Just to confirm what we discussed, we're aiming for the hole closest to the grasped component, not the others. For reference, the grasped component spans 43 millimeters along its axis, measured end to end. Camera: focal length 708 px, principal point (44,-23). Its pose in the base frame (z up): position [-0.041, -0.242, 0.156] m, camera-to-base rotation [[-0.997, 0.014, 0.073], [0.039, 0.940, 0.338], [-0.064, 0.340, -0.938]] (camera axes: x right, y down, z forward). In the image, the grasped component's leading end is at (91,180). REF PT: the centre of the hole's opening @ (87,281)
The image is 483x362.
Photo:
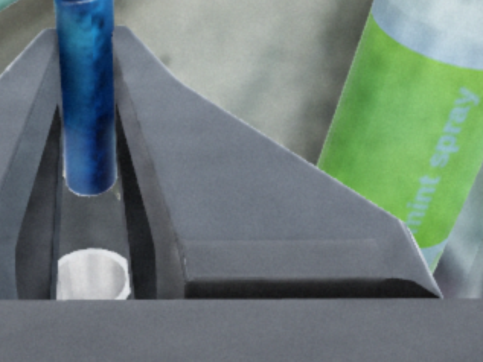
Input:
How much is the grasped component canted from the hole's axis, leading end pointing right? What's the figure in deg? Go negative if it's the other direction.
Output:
-3
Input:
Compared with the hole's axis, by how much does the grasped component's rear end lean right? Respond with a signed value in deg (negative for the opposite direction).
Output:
+3
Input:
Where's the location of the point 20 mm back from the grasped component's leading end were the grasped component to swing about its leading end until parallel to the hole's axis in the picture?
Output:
(81,92)
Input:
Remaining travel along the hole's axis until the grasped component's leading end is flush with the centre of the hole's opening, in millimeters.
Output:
22.6 mm
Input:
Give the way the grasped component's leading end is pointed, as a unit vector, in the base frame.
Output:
[-0.03, 1.00, -0.09]
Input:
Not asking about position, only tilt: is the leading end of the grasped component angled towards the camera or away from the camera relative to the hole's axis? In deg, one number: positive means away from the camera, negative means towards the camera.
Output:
+6
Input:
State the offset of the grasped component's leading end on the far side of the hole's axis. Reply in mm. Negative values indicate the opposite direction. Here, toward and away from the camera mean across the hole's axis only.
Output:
+2.3
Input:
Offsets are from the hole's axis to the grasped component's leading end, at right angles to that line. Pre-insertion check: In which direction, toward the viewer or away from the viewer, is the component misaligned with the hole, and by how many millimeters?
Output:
Away from the viewer, 2.3 mm
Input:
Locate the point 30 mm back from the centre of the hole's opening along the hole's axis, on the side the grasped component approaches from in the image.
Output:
(71,157)
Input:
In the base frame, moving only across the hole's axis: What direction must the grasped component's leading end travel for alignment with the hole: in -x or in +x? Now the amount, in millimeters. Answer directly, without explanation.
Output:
3.1 mm +x
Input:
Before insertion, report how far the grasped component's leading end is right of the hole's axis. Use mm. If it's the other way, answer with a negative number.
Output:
+3.4
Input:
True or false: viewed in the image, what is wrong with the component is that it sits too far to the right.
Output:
True
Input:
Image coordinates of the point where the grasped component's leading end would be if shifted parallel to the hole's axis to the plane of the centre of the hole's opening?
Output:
(102,271)
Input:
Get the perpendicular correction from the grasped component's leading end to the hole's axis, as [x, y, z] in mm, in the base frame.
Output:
[3.1, 0.3, 2.6]
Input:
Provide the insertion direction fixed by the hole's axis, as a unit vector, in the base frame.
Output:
[-0.08, 1.00, 0.00]
